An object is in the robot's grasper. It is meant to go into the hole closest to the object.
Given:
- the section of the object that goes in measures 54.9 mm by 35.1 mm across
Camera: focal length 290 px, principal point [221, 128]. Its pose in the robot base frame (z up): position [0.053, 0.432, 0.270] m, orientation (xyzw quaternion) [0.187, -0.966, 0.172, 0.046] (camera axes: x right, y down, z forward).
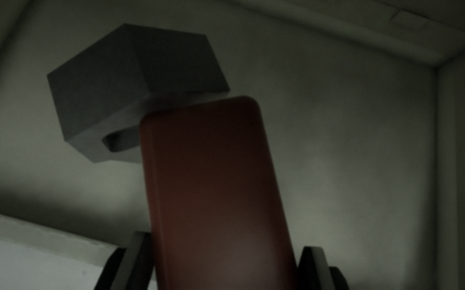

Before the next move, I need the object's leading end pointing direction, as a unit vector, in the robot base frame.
[0.53, -0.85, 0.05]
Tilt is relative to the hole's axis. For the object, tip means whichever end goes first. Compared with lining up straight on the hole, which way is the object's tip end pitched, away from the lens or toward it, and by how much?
Toward the lens, 2°
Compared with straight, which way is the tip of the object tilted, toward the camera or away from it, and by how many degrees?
Toward the camera, 2°
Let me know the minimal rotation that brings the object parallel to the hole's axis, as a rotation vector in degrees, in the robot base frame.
[2, 2, 11]
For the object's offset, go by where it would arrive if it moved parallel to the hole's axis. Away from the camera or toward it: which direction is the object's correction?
Away from the camera.
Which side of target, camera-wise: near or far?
Near.
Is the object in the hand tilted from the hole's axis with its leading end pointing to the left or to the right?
right
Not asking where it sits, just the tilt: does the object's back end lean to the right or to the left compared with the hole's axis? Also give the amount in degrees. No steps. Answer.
11 deg left
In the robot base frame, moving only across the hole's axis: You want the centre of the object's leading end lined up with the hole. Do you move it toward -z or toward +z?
-z
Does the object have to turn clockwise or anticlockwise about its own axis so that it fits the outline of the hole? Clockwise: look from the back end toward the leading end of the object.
clockwise
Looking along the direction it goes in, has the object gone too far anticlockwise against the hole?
Yes
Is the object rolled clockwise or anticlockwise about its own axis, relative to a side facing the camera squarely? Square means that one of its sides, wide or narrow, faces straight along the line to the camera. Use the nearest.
anticlockwise
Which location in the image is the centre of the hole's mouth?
[156, 130]
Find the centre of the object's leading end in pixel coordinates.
[199, 110]
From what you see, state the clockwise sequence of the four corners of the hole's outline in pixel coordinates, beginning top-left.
[97, 137], [206, 102], [200, 125], [112, 154]
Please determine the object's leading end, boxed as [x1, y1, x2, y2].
[141, 90, 250, 126]
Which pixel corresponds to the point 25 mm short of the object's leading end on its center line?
[208, 161]
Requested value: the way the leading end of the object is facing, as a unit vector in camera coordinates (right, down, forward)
[-0.19, -0.95, 0.24]
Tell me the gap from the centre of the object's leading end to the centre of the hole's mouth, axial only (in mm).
5.9
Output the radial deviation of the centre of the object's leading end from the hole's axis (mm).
33.9
